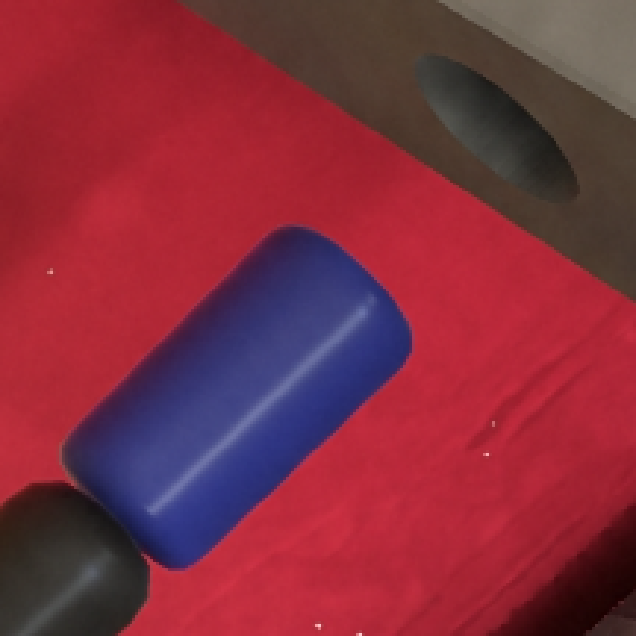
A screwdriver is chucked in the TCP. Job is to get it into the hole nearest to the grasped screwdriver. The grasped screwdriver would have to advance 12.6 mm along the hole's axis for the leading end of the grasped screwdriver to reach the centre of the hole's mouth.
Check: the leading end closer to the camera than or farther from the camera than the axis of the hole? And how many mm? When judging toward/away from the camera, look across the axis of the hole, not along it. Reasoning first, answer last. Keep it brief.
Leading end at (354, 279), hole at (495, 130)
Gap along the axis ≈ 12.6 mm
Pushed straight in, it lands at (485, 145)
Its miss has a component of 17.3 px farther from the camera
Scale that way ≈ 4.62 px/mm
Offset = 17.3 / 4.62 = 3.7 mm
Final answer: 3.7 mm farther
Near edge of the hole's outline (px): (520, 104)
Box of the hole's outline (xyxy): [414, 54, 579, 204]
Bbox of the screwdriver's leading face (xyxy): [286, 212, 425, 345]
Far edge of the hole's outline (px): (472, 153)
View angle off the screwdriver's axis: 78°
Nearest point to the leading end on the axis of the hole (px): (360, 268)
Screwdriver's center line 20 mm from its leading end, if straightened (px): (153, 485)
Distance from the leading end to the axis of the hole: 3.8 mm
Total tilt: 1°
